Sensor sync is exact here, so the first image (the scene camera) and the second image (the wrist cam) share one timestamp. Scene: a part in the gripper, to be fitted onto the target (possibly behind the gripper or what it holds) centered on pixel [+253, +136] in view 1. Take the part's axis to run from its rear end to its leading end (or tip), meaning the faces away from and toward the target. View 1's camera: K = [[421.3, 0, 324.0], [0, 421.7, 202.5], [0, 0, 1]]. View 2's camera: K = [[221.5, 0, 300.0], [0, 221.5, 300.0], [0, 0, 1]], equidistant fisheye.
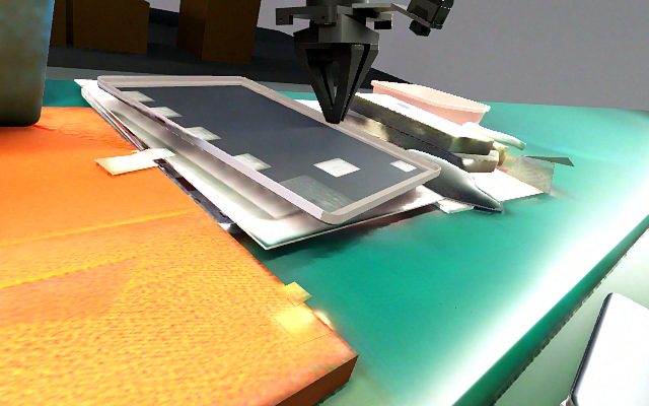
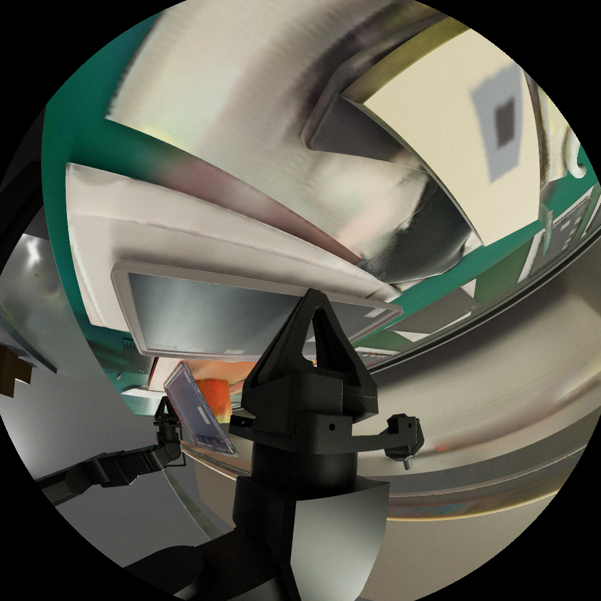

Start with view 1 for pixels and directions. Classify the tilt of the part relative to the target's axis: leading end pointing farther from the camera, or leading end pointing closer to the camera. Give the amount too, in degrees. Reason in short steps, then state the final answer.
If it were straight, the part would be seen about 72° from end-on
It's seen about 71° from end-on
Its rear end leans 72 - 71 = 1° closer to the camera, so its leading end points farther from the camera
Final answer: 1° farther

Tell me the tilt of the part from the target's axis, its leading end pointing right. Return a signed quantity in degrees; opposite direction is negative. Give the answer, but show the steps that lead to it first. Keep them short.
Leading end at [270, 132]
10 mm back along its center line: [272, 121]
If it were straight, that would be at [273, 121]
The difference has a component of 0.1 px left
At about 1.19 px/mm, that's 0.1 / 1.19 = 0.1 mm
Its rear end leans asin(0.1 / 10) = 1° that way, so its leading end points right
Final answer: 1

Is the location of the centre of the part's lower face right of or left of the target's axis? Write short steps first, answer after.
Leading end at [270, 132], target at [253, 136]
Gap along the axis ≈ 15.6 mm
Pushed straight on, it lands at [267, 149]
Its miss has a component of 16.2 px right
Scale that way ≈ 1.13 px/mm
Offset = 16.2 / 1.13 = 14.3 mm
Final answer: right

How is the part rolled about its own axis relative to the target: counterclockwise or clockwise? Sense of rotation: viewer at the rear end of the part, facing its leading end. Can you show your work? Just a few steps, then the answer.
Across its leading end, its midline runs from [178, 84] to [397, 197]
Matched to the target, that would run from [195, 84] to [383, 202]
So it's rolled about 9° counterclockwise
Final answer: counterclockwise

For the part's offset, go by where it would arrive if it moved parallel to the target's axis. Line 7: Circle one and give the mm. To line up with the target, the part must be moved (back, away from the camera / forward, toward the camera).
Back, away from the camera, 25.5 mm

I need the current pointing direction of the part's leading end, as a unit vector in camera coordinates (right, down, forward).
[-0.24, 0.86, 0.44]

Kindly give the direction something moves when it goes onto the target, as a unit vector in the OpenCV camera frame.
[-0.25, 0.87, 0.43]

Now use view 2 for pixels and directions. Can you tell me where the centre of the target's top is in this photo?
[237, 310]

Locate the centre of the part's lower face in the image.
[261, 331]

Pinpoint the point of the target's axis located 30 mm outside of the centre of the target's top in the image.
[238, 339]

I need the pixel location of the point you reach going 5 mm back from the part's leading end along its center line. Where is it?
[262, 335]

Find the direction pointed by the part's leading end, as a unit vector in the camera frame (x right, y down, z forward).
[-0.17, -0.87, 0.47]

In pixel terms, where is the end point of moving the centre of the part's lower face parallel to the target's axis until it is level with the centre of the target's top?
[260, 317]

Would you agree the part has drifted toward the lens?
No

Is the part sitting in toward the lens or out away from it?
out

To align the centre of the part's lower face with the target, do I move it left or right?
left

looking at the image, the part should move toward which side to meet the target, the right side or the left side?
the left side
